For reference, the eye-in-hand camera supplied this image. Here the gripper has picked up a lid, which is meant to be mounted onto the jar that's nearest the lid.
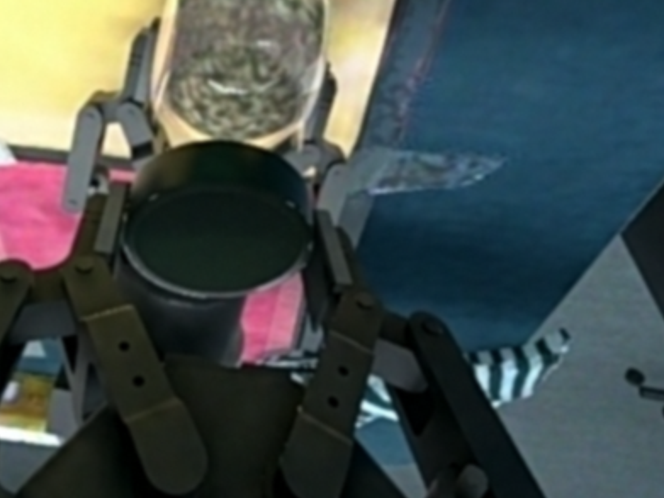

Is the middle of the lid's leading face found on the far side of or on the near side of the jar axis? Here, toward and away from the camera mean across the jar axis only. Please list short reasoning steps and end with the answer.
Leading end at (218, 203), jar at (230, 114)
Gap along the axis ≈ 39.5 mm
Pushed straight on, it lands at (229, 125)
Its miss has a component of 10.6 px to the far side
Scale that way ≈ 1.74 px/mm
Offset = 10.6 / 1.74 = 6.1 mm
=> Far side

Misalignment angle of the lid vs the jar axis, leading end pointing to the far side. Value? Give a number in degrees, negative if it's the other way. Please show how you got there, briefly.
If it were straight, the lid would be seen about 53° from end-on
It's seen about 51° from end-on
Its rear end leans 53 - 51 = 2° to the near side, so its leading end points to the far side
=> 2

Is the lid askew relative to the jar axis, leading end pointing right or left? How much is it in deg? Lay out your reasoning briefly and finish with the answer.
Leading end at (218, 203)
10 mm back along its center line: (218, 226)
If it were straight, that would be at (215, 226)
The difference has a component of 2.6 px right
At about 2.89 px/mm, that's 2.6 / 2.89 = 0.9 mm
Its rear end leans asin(0.9 / 10) = 5° that way, so its leading end points left
=> 5° left
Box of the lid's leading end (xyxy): [128, 138, 309, 256]
